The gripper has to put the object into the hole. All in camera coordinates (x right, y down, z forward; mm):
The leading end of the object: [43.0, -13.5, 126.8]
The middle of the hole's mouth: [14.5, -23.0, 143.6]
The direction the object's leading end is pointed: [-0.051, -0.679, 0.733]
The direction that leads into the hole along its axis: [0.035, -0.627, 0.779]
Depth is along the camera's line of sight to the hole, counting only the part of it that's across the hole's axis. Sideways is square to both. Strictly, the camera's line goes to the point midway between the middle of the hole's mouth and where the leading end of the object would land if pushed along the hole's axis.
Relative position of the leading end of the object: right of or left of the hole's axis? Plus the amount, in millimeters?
Right, 28.5 mm
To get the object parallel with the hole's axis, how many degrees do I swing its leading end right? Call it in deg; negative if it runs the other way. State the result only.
3
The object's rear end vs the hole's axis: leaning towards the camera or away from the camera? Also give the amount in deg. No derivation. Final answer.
Away, 5°
